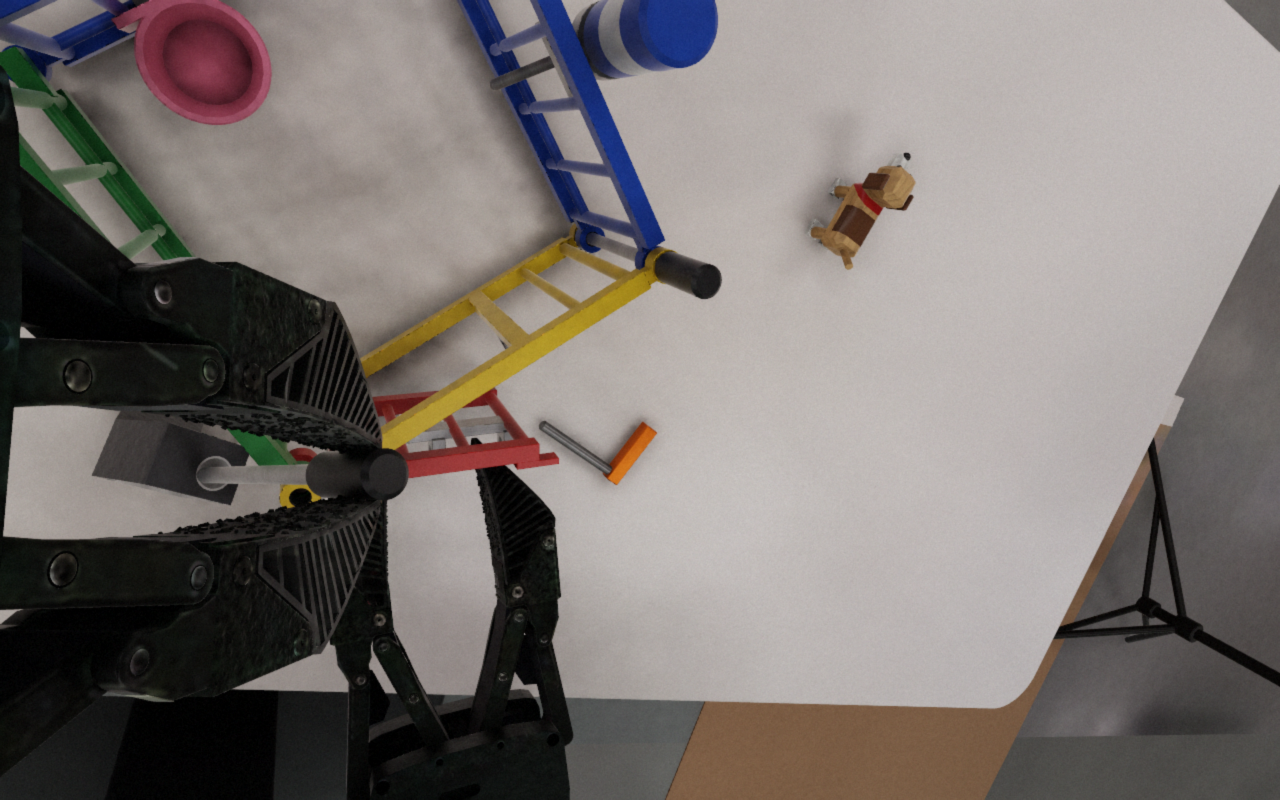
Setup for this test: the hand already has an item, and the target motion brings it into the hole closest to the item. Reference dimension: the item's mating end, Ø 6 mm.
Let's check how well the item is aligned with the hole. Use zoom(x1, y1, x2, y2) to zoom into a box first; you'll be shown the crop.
zoom(140, 400, 280, 540)
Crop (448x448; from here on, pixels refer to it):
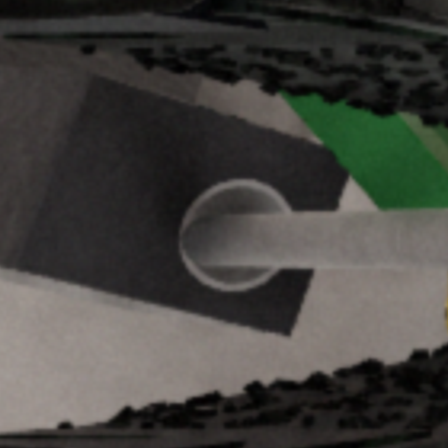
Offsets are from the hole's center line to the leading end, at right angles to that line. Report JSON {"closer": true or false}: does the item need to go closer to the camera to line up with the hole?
{"closer": false}
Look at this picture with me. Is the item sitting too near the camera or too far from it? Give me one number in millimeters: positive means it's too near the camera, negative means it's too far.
+5 mm
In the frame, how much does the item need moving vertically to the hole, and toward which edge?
1 mm, toward the top edge
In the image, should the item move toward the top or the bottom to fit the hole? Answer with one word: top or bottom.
top
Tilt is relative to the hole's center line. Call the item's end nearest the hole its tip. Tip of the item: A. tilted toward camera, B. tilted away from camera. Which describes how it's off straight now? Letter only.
B
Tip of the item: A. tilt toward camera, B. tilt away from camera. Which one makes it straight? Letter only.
A
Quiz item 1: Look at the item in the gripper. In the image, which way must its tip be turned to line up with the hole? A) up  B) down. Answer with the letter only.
A
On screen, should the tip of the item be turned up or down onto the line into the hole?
up
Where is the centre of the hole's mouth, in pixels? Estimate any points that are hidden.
x=238, y=235
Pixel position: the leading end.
x=195, y=240
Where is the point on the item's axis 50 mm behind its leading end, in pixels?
x=348, y=239
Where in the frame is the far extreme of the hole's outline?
x=287, y=241
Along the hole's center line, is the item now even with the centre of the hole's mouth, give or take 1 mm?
yes
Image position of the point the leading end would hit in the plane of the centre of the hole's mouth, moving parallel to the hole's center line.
x=192, y=240
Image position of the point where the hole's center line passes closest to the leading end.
x=242, y=235
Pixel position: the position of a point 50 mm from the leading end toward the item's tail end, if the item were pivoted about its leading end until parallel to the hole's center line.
x=424, y=271
